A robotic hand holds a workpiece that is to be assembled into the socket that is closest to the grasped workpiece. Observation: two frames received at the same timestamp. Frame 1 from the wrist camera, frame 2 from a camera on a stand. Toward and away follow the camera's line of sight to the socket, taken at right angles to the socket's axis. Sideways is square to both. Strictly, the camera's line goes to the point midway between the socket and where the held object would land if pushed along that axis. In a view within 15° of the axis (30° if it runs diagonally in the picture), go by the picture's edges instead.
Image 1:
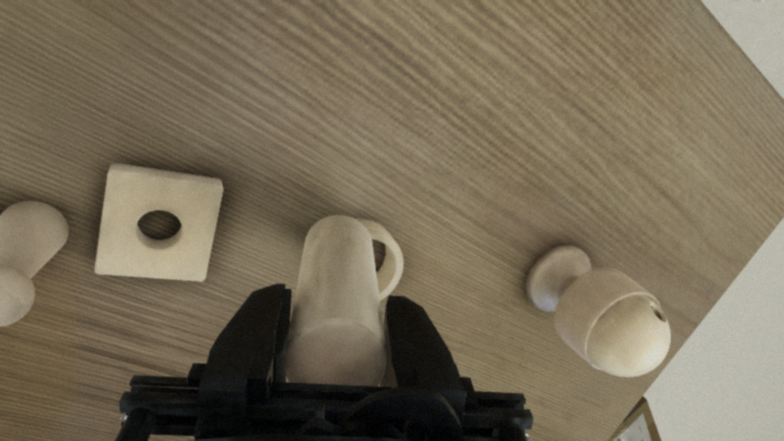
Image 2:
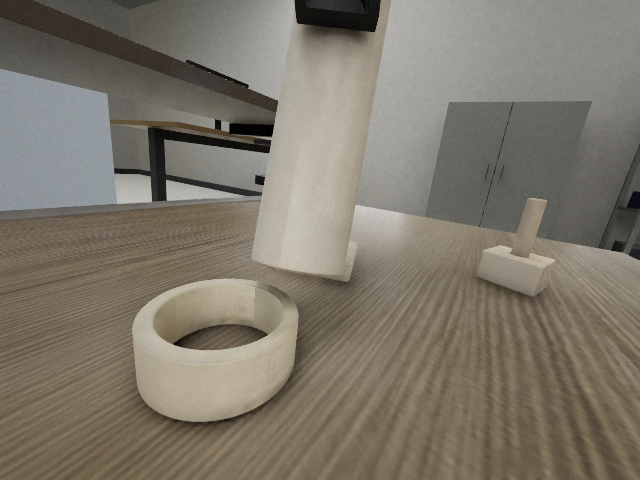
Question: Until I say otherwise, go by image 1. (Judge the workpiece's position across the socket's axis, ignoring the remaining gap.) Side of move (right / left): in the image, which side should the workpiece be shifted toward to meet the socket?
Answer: Right
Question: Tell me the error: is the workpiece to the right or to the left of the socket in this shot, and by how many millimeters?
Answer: To the left, 4 millimeters
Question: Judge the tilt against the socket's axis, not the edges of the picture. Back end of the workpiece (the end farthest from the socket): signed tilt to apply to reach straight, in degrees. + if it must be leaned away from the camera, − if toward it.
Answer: 11.1°
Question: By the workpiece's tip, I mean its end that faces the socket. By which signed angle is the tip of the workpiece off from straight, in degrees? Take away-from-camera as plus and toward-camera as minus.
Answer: +11.1°
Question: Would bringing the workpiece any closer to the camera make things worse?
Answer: Yes
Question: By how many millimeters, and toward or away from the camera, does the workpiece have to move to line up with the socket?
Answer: 23 mm away from the camera.
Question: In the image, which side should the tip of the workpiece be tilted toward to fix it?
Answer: Left
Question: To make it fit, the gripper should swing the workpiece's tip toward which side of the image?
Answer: Left
